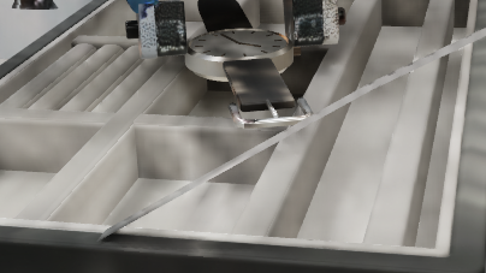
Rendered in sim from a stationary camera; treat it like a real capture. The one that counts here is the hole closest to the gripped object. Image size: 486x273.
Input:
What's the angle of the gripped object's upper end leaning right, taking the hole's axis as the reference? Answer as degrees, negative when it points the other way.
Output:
+1
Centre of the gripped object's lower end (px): [239, 66]
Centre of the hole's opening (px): [242, 78]
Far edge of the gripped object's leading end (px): [238, 50]
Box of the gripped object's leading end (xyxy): [187, 50, 292, 83]
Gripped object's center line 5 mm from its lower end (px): [239, 51]
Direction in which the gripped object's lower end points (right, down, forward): [0.03, 0.95, 0.31]
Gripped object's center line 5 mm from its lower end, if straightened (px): [238, 51]
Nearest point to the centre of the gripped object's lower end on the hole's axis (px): [242, 69]
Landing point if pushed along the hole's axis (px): [239, 74]
